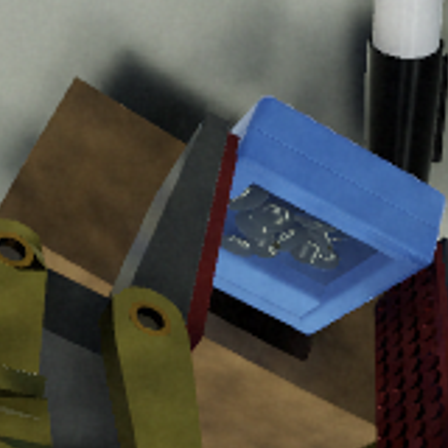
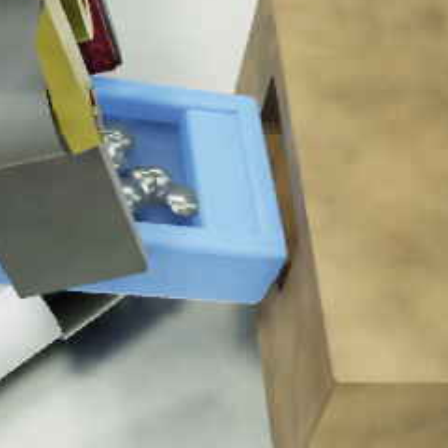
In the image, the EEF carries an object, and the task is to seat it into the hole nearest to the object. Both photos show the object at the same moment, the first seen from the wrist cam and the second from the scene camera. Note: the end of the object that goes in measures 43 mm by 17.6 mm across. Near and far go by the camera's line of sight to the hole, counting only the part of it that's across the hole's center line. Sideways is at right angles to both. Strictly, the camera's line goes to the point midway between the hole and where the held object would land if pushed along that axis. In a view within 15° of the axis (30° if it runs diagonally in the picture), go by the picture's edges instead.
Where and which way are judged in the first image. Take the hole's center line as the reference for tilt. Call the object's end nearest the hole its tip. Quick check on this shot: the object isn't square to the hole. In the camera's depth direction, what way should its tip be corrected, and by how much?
Toward the camera, 8°
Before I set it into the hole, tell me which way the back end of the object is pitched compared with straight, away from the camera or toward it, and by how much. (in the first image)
Toward the camera by 8°
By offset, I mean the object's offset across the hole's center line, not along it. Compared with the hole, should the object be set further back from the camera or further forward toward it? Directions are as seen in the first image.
Further forward
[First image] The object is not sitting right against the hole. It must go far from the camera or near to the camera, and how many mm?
Near to the camera, by 3.0 mm.
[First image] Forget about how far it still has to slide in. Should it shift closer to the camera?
Yes
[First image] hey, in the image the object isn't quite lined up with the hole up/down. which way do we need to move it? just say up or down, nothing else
down
